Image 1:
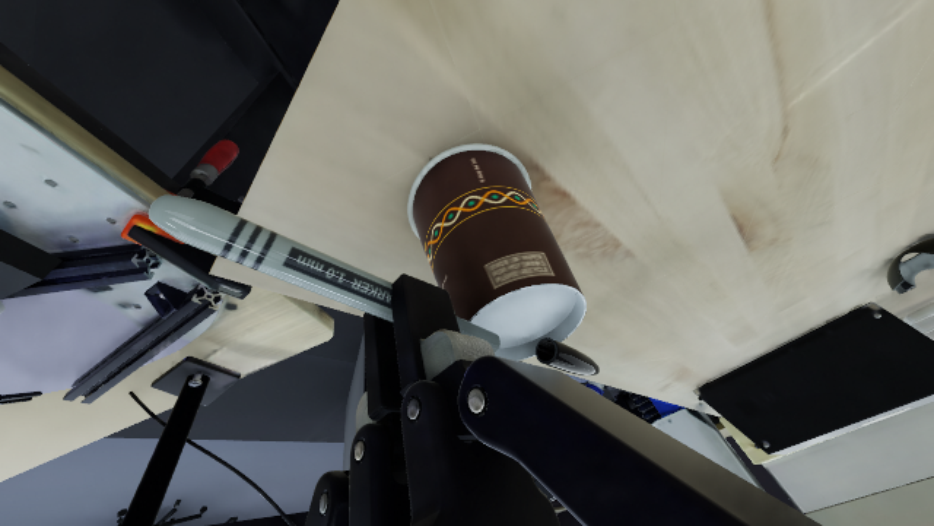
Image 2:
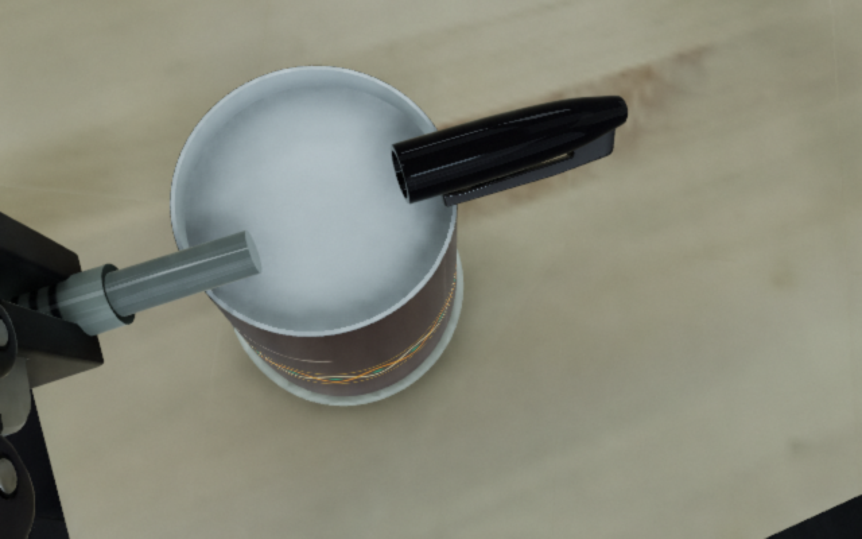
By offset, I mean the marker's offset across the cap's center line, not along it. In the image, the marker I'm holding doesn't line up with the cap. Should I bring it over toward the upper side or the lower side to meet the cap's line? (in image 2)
upper
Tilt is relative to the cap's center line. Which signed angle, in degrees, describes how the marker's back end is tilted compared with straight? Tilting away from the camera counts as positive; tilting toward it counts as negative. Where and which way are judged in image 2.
+3°
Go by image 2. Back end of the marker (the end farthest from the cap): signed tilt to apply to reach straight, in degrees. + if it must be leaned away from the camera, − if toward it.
-3°
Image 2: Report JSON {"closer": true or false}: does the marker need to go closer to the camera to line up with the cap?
{"closer": false}
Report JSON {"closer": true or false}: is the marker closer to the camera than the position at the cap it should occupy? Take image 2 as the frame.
{"closer": true}
